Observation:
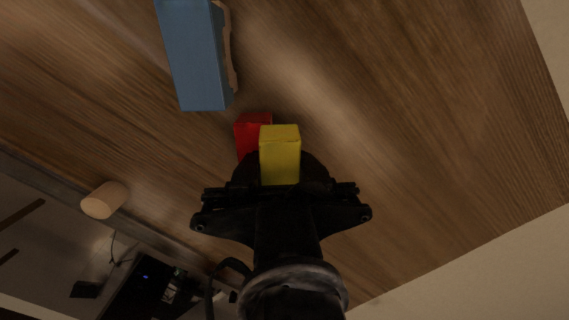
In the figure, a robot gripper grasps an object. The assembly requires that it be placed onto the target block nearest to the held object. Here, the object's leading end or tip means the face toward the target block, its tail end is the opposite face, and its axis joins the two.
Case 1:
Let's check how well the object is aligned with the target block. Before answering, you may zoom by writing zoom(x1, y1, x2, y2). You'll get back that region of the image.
zoom(180, 70, 350, 240)
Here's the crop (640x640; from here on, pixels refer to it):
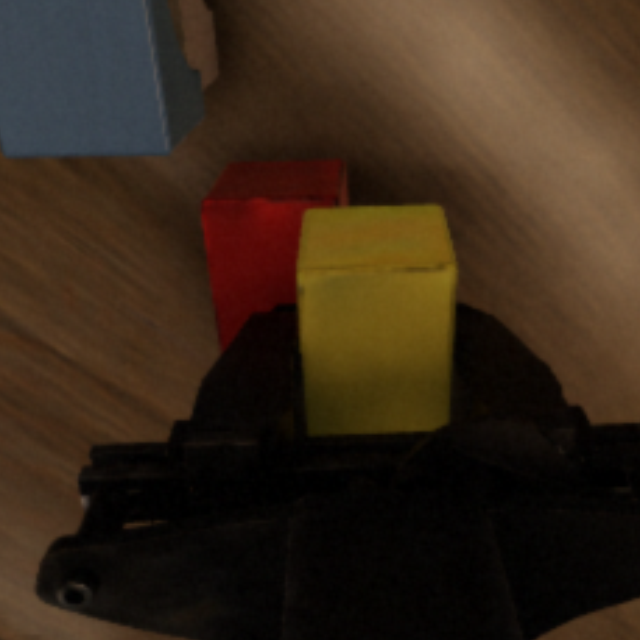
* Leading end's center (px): [373, 327]
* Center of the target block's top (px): [280, 323]
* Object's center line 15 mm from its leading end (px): [376, 364]
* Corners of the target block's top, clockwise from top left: [196, 197], [339, 195], [352, 430], [229, 432]
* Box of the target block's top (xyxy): [196, 195, 352, 432]
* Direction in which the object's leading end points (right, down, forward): [-0.07, -0.53, 0.84]
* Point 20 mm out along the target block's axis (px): [268, 365]
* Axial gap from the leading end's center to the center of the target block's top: 4.9 mm
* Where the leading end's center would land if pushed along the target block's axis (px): [373, 318]
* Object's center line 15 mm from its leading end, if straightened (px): [371, 360]
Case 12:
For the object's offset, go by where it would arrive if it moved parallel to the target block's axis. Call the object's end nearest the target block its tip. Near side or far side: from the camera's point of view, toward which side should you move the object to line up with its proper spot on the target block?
Far side
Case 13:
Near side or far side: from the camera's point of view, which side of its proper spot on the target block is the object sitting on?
Near side
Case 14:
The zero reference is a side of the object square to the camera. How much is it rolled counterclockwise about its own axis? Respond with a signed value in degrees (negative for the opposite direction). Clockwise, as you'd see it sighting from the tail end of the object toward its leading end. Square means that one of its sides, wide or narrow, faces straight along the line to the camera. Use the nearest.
-3.8
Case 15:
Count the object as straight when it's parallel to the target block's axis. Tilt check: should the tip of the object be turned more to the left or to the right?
right
